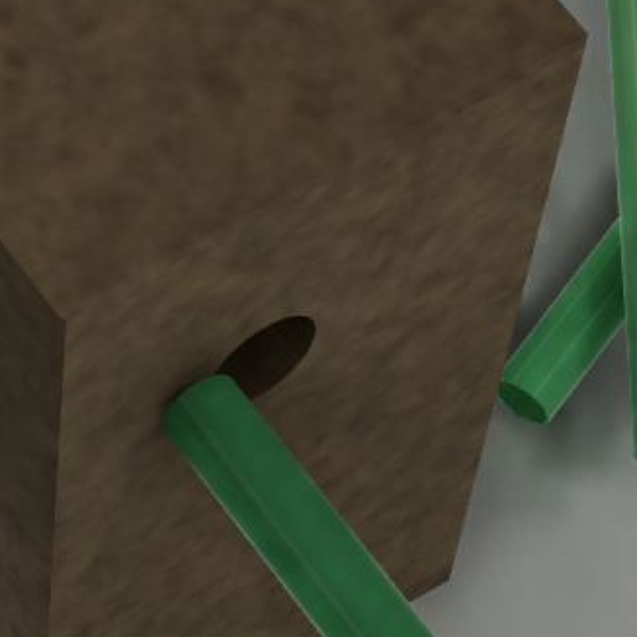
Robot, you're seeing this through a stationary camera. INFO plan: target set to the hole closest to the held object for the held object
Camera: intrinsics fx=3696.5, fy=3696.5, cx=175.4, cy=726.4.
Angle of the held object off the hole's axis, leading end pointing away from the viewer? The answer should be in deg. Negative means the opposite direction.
3.2

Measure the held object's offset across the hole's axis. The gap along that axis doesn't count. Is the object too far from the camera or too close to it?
Too close to the camera, by 3 mm.

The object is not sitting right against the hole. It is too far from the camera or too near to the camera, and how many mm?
Too near to the camera, by 3 mm.

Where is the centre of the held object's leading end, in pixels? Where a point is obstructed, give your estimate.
[198, 405]

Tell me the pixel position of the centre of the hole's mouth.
[261, 362]

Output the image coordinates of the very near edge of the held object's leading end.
[186, 389]

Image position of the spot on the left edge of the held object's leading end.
[164, 432]

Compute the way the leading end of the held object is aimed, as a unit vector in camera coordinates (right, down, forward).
[-0.55, -0.74, 0.40]

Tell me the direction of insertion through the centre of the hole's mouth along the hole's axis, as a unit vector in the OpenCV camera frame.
[-0.56, -0.75, 0.35]

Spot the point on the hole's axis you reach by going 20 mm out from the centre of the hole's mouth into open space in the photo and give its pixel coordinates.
[396, 534]

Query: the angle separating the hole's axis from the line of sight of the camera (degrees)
66.1

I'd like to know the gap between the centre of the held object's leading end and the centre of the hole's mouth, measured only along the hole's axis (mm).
1

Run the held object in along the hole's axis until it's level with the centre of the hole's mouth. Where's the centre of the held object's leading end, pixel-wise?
[192, 397]

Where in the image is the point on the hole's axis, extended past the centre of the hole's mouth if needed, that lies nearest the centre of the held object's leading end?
[268, 370]

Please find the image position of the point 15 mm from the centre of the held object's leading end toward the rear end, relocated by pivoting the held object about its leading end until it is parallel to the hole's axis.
[299, 535]

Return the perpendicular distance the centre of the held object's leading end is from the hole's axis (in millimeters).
7
